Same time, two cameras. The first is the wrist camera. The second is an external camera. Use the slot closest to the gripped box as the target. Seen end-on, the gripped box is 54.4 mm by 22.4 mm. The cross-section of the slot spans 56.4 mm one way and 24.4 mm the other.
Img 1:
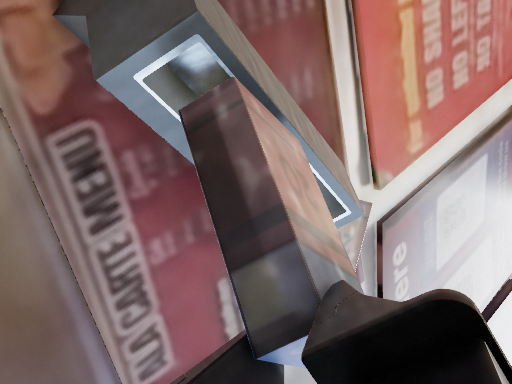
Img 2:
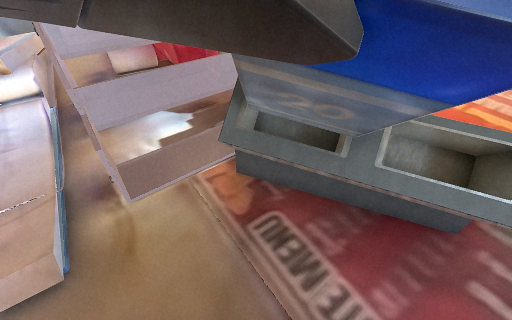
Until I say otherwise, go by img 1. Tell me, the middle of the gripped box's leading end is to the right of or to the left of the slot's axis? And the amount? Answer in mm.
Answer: right, 8.0 mm
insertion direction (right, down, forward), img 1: [-0.24, -0.76, 0.61]
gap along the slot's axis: 12.0 mm
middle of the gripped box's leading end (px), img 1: [244, 127]
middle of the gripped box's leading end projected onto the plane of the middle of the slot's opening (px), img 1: [236, 105]
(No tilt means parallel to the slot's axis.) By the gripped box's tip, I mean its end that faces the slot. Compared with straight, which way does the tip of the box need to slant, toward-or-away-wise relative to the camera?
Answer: Away from the camera
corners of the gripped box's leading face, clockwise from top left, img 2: [260, 64], [368, 93], [356, 138], [247, 108]
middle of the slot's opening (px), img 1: [214, 107]
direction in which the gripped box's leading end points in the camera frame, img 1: [-0.30, -0.83, 0.48]
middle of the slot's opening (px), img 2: [294, 118]
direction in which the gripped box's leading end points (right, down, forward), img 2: [0.05, 0.02, 1.00]
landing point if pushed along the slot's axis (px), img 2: [306, 108]
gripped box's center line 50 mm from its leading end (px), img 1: [289, 248]
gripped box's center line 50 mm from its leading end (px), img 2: [339, 50]
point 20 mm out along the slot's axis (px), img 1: [226, 146]
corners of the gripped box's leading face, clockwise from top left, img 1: [176, 110], [233, 75], [300, 141], [252, 168]
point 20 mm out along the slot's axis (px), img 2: [293, 106]
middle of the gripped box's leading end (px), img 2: [307, 101]
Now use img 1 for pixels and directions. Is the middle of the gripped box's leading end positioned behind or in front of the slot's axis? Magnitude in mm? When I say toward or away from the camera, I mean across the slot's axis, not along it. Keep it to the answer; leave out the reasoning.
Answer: behind, 2.2 mm
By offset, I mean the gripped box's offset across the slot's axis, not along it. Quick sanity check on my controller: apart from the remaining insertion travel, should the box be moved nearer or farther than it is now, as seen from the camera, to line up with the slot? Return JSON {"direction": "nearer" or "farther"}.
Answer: {"direction": "nearer"}
